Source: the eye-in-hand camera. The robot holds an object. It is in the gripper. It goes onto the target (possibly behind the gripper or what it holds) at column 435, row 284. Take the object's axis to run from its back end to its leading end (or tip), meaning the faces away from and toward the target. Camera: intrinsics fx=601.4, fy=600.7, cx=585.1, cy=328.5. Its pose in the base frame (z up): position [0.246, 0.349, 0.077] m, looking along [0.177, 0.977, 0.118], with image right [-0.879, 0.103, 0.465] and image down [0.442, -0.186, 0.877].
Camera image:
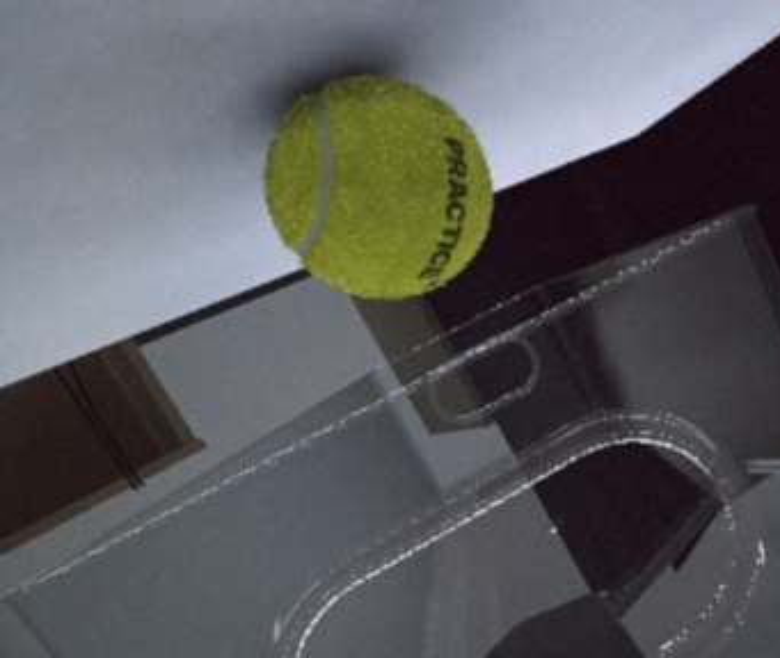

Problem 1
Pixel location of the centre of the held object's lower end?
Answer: (447, 337)
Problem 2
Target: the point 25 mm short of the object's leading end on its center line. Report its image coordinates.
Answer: (485, 407)
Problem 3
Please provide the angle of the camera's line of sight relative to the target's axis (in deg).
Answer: 87°
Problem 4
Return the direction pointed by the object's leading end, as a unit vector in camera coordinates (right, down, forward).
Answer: [-0.46, -0.88, -0.11]
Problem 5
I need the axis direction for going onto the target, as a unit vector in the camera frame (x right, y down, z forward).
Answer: [-0.47, -0.88, -0.12]
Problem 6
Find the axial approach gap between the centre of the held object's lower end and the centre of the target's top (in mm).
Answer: 16 mm
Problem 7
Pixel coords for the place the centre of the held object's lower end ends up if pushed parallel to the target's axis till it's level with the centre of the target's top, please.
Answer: (420, 291)
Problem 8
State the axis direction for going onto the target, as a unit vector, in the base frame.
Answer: [0.00, 0.00, -1.00]
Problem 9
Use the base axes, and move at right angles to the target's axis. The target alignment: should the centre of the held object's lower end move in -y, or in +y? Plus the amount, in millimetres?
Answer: +y, 5 mm
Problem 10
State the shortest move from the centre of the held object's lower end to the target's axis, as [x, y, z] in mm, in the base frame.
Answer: [-3.0, 5.5, 0.0]
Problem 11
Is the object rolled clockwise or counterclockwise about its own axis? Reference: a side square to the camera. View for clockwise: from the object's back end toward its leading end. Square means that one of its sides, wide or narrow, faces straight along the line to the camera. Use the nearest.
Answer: counterclockwise
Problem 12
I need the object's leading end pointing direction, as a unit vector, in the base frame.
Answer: [-0.01, 0.01, -1.00]
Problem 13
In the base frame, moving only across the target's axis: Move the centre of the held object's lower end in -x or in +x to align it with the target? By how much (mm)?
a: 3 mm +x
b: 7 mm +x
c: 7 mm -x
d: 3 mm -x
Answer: d
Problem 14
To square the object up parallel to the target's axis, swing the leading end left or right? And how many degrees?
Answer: left, 1°
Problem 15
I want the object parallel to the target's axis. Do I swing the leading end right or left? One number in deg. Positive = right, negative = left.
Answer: -1
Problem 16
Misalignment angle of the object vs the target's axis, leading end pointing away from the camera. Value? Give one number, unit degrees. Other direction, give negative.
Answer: 0
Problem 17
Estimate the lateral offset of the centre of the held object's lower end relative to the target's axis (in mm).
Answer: 6 mm
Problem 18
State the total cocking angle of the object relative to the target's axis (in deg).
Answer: 1°
